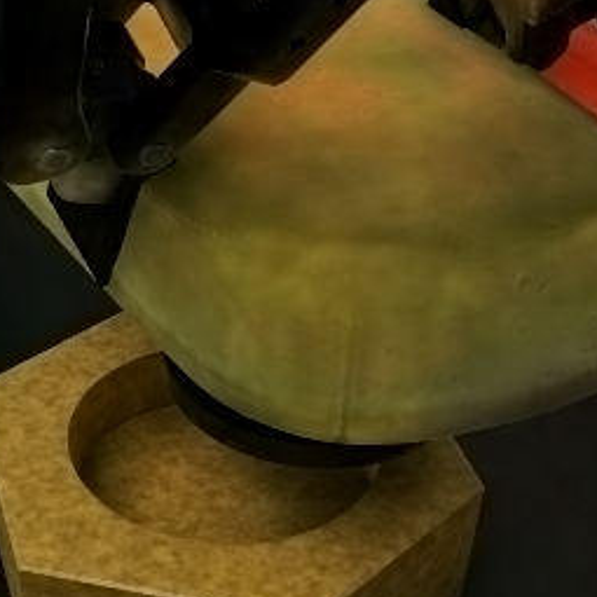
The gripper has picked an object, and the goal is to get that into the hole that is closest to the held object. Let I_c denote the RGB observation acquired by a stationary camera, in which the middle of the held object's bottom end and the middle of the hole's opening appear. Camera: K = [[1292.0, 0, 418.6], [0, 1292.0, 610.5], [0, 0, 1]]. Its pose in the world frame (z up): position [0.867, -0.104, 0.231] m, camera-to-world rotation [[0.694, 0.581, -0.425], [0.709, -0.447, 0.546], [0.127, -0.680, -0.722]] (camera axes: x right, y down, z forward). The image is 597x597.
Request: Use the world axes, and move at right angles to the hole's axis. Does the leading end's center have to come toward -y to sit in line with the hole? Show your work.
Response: Move to the right ≈ -19.2 mm, along [0.67, 0.74, 0.00]
Move away from the viewer ≈ -10.5 mm, along [-0.74, 0.67, 0.00]
y: -19.2 × 0.74 + -10.5 × 0.67 = -21.2 mm
So: yes

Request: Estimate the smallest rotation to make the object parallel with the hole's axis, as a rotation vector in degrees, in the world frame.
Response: [-1, 0, 0]

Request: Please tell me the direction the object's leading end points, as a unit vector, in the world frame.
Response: [-0.01, 0.02, -1.00]

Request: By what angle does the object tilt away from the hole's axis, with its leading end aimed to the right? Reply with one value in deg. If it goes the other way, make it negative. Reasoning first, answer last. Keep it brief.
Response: Leading end at [314, 369]
50 mm back along its center line: [329, 171]
If it were straight, that would be at [331, 168]
The difference has a component of 2.7 px to the left
At about 4.95 px/mm, that's 2.7 / 4.95 = 0.5 mm
Its rear end leans asin(0.5 / 50) = 1° that way, so its leading end points to the right
So: 1

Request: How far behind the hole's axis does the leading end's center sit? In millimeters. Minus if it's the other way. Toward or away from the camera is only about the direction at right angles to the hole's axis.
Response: 10.5

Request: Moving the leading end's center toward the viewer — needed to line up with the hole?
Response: yes

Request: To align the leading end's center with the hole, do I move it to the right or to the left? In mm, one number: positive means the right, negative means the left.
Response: -19.2

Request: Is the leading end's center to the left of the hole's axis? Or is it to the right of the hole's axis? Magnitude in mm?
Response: right, 19.2 mm
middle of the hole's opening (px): [227, 436]
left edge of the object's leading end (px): [163, 359]
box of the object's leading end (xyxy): [163, 282, 463, 470]
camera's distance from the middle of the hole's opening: 30.4 cm
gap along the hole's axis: 13.1 mm
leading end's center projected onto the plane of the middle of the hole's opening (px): [311, 414]
